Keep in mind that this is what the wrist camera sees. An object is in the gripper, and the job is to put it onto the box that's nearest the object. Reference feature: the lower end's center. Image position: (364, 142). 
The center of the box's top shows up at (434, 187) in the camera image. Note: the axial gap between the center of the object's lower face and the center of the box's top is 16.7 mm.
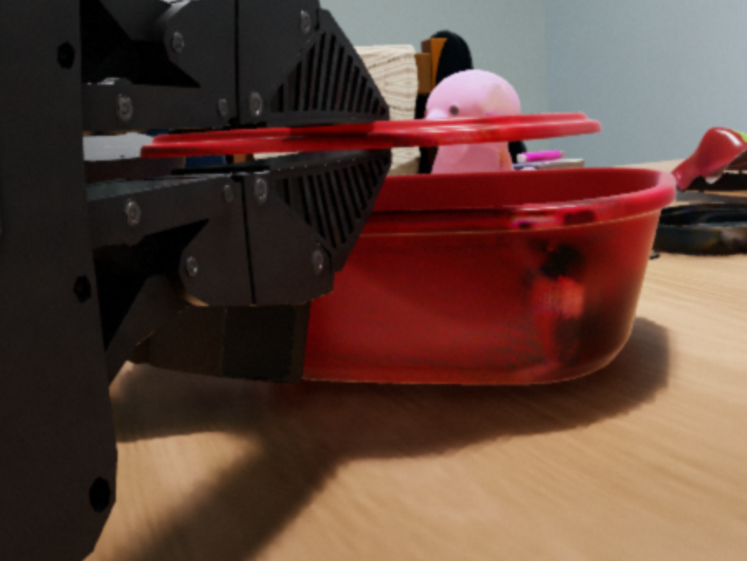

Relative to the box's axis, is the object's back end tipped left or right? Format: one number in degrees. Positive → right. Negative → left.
0.7
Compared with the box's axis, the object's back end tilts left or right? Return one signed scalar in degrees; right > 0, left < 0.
0.7
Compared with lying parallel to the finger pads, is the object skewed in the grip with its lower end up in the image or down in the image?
down
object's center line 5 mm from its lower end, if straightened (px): (363, 127)
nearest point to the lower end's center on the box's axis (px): (431, 138)
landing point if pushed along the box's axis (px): (367, 192)
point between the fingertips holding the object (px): (343, 137)
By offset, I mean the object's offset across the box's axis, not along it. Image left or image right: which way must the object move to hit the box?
Image right
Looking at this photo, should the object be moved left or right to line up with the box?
It should be moved right.
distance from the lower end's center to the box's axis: 23 mm
